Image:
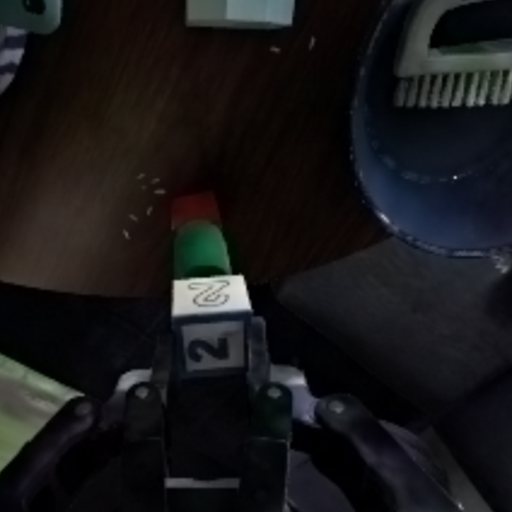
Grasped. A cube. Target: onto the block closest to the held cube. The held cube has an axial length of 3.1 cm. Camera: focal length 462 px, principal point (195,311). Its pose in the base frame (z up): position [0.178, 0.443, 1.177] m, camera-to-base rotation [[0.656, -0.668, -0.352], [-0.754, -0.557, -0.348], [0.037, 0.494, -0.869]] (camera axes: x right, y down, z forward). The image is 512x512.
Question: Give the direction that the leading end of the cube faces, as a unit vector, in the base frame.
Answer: [0.03, 0.00, -1.00]
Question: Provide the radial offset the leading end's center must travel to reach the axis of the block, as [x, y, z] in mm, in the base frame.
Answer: [-0.3, 2.3, 0.0]
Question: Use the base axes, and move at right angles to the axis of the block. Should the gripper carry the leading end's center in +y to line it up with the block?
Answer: yes
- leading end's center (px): (210,306)
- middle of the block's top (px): (204,292)
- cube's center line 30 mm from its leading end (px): (213,345)
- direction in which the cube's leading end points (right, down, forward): [-0.02, -0.51, 0.86]
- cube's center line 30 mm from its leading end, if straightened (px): (215,343)
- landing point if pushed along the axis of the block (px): (208,294)
